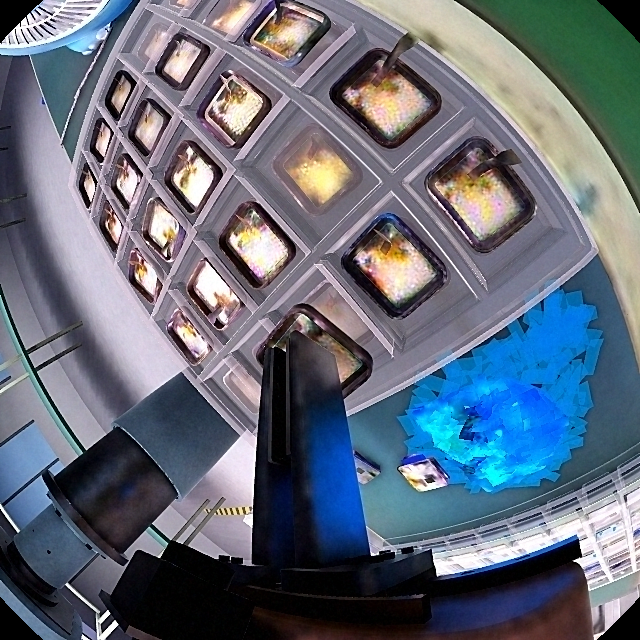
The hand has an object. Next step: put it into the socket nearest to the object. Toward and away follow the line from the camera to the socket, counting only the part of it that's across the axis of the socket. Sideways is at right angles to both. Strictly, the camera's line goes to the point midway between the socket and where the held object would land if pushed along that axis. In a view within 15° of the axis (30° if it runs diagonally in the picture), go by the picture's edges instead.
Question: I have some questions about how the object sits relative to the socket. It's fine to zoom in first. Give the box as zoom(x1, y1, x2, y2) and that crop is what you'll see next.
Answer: zoom(180, 200, 440, 460)
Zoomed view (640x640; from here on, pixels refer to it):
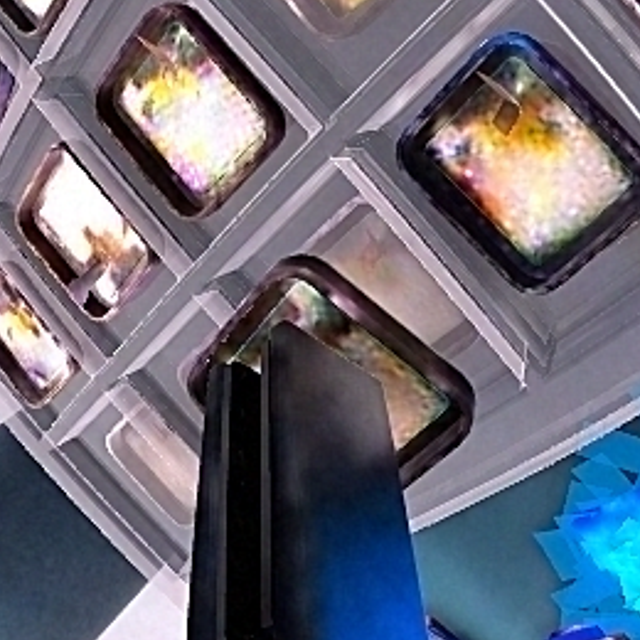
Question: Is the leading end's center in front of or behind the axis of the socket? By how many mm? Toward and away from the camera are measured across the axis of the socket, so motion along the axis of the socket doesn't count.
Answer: 8 mm in front
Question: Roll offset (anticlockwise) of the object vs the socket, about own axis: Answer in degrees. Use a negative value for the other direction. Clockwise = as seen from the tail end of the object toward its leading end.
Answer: +6.8
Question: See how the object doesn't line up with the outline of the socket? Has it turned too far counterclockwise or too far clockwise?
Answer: counterclockwise
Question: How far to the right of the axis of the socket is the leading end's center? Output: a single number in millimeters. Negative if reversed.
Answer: +3
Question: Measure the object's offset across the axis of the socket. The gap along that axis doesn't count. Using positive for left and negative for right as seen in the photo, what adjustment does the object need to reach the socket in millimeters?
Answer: +3 mm
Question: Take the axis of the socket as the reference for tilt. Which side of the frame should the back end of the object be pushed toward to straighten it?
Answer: Left
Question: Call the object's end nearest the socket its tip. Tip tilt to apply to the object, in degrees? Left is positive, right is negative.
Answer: -8.4°
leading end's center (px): (334, 381)
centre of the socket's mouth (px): (354, 333)
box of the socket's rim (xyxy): [202, 155, 528, 479]
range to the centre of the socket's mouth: 16.4 cm
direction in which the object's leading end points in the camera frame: [0.24, -0.42, 0.87]
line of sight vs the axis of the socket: 35.5°
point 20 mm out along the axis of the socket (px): (316, 375)
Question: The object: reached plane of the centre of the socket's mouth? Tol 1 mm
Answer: no
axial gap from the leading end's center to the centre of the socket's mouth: 27 mm
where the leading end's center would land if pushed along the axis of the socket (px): (385, 321)
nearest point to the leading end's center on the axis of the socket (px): (300, 393)
